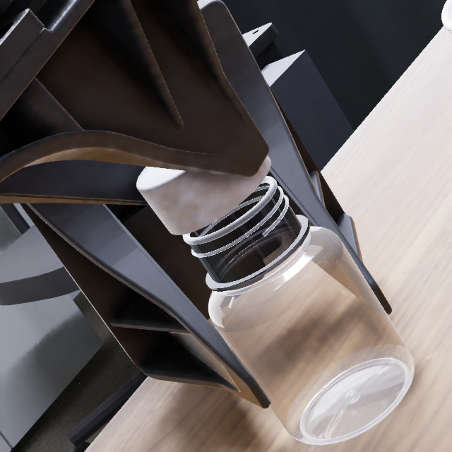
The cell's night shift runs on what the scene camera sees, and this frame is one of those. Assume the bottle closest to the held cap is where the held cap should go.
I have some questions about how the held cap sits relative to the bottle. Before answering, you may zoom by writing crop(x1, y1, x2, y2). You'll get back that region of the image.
crop(100, 110, 280, 290)
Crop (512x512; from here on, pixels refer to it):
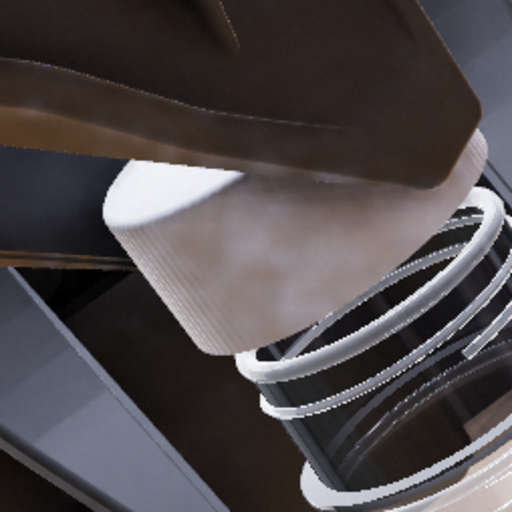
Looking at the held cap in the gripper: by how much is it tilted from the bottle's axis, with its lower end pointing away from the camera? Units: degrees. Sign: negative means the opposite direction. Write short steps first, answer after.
Lower end at (341, 245)
10 mm back along its center line: (287, 171)
If it were straight, that would be at (291, 167)
The difference has a component of 0.6 px towards the camera
At about 2.39 px/mm, that's 0.6 / 2.39 = 0.3 mm
Its upper end leans asin(0.3 / 10) = 2° that way, so its lower end points away from the camera
So: 2
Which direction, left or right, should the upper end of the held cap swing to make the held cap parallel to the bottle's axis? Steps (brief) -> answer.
Lower end at (341, 245)
10 mm back along its center line: (287, 171)
If it were straight, that would be at (291, 167)
The difference has a component of 5.0 px left
At about 9.61 px/mm, that's 5.0 / 9.61 = 0.5 mm
Its upper end leans asin(0.5 / 10) = 3° that way, so its lower end points right
So: right
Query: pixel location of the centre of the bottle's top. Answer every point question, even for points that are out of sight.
(363, 274)
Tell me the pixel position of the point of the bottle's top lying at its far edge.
(339, 238)
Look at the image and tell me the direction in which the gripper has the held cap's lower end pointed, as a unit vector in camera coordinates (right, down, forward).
[0.56, 0.76, 0.32]
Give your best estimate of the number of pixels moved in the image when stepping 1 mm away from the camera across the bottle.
2.7
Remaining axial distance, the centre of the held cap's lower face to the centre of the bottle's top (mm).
3.8 mm
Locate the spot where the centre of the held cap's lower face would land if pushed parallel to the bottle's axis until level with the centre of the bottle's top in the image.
(360, 274)
